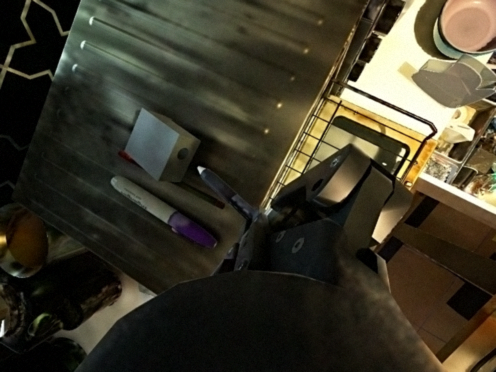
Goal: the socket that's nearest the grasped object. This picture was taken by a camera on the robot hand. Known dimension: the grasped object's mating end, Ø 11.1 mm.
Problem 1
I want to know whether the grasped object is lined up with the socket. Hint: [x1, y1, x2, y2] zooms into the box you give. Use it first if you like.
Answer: [140, 120, 240, 220]
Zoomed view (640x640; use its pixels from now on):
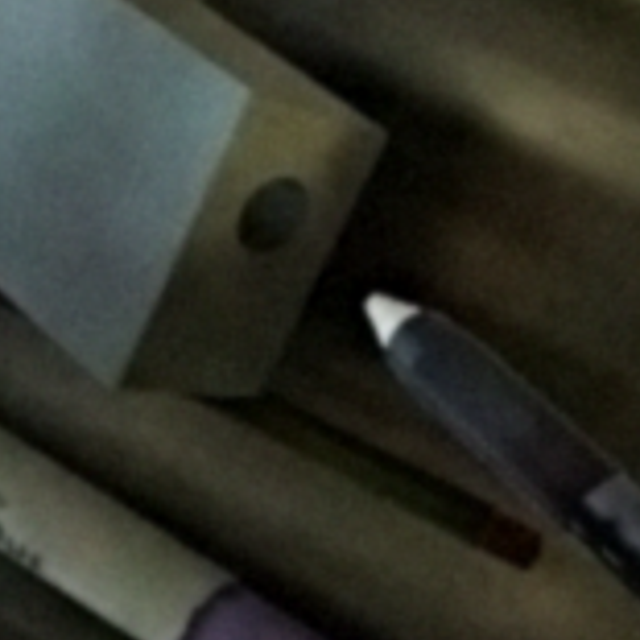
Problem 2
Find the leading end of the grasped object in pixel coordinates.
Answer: (371, 300)
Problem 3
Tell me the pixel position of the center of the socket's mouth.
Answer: (273, 215)
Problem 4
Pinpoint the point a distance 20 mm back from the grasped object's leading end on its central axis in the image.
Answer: (470, 390)
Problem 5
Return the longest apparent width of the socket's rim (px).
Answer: 87 px
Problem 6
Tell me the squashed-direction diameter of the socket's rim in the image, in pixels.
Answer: 58 px
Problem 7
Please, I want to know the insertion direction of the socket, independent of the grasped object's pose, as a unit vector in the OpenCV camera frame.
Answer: [-0.75, -0.54, 0.38]
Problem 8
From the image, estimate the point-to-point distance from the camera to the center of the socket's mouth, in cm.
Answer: 21.1 cm
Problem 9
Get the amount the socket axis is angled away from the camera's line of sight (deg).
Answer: 50°
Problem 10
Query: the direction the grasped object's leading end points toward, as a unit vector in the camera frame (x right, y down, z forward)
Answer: [-0.72, -0.61, 0.33]
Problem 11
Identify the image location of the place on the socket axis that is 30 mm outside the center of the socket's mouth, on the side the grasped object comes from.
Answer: (418, 326)
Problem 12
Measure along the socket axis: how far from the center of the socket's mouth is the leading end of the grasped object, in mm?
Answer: 20.1 mm
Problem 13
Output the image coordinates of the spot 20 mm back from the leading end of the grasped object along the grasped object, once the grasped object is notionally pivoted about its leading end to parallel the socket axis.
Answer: (473, 378)
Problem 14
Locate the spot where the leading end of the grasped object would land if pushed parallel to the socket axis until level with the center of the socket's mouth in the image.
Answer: (277, 227)
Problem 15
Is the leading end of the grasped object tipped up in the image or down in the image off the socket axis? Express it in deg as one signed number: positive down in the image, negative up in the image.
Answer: -4
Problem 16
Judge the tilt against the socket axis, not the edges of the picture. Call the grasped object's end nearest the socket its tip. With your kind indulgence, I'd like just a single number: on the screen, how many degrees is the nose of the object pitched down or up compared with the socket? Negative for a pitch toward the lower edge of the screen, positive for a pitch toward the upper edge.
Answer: +4°
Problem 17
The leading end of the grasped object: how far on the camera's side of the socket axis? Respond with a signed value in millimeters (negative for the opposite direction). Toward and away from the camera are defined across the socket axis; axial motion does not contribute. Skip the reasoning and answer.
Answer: -2.2
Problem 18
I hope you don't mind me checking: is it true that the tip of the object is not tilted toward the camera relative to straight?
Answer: No
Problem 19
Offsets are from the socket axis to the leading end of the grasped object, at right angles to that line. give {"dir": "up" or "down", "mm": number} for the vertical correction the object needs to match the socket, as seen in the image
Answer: {"dir": "up", "mm": 1.0}
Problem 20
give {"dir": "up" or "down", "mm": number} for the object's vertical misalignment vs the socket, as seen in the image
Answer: {"dir": "down", "mm": 1.0}
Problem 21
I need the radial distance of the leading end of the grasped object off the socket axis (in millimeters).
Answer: 2.4 mm
